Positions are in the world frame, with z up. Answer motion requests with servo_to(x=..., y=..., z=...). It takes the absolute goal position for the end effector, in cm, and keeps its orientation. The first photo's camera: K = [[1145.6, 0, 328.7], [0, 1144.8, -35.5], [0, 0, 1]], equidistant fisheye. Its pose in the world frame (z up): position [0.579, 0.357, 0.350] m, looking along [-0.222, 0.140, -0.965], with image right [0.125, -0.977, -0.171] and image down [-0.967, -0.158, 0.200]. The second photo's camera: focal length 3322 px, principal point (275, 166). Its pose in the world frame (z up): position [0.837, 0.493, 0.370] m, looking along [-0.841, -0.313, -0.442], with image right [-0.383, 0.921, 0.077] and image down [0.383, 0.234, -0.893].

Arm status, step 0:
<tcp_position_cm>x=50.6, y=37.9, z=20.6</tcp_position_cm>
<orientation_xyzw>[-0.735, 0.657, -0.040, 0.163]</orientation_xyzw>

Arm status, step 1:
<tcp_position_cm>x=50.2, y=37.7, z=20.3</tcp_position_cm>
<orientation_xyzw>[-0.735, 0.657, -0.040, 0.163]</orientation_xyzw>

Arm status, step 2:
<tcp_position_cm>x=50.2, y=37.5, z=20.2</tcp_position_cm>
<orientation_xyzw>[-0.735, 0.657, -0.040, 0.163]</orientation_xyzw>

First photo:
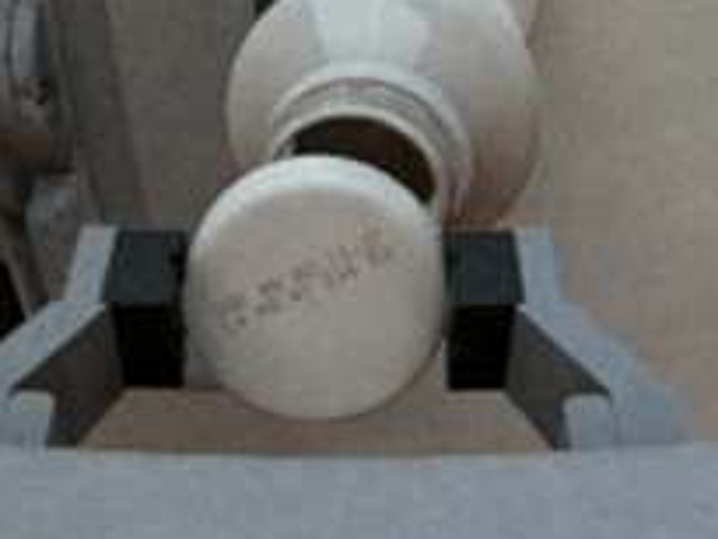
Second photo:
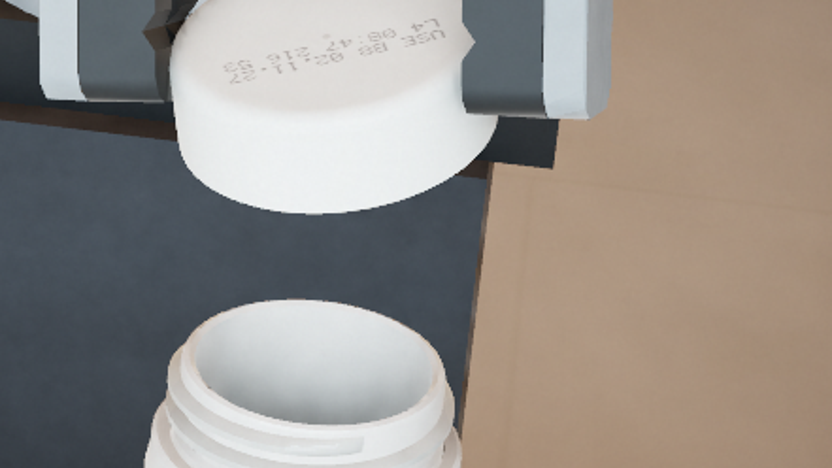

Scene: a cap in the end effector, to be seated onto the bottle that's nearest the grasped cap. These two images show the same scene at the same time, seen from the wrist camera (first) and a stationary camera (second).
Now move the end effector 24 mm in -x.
servo_to(x=47.8, y=37.5, z=20.2)

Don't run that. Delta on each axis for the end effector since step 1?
x=0.0, y=-0.2, z=-0.1

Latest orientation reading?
[-0.735, 0.657, -0.040, 0.163]

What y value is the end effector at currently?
37.5
